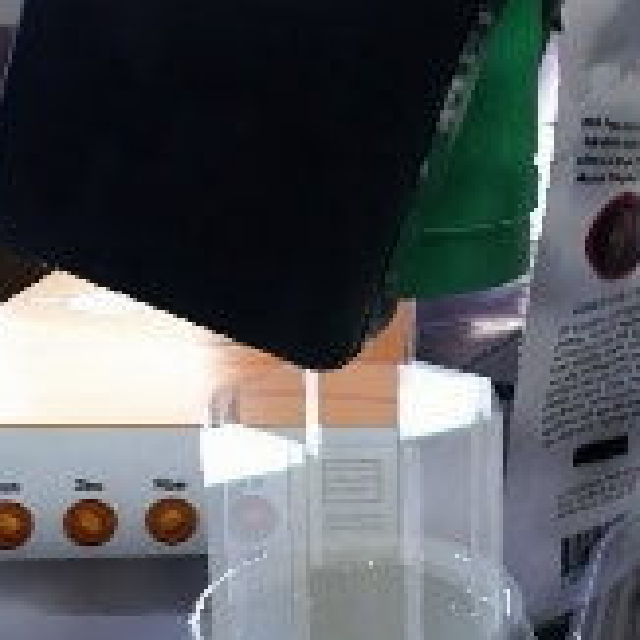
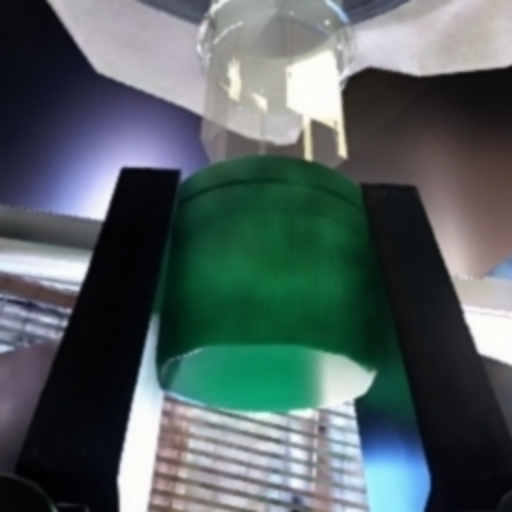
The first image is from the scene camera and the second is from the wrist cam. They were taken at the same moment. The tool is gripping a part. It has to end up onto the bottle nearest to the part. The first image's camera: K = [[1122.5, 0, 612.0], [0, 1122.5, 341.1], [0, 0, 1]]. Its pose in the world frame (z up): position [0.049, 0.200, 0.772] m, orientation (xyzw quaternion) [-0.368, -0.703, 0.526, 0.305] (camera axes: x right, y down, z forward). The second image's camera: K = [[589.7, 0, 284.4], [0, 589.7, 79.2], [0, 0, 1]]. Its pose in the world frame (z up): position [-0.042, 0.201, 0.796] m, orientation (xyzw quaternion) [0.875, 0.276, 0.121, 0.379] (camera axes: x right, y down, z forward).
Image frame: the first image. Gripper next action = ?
It's lined up and straight, so push it straight on.
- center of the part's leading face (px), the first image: (344, 261)
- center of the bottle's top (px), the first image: (356, 399)
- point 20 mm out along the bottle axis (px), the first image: (350, 107)
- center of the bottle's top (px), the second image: (274, 148)
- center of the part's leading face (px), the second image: (269, 211)
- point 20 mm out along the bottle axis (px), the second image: (273, 286)
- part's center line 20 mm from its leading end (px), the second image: (265, 375)
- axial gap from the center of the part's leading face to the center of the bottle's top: 9.6 mm
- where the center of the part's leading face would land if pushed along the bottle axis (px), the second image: (270, 151)
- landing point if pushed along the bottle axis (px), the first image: (347, 395)
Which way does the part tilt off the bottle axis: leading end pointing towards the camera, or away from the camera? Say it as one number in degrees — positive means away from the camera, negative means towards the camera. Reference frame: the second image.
1
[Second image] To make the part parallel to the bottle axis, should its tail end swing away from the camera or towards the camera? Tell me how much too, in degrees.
away, 1 deg
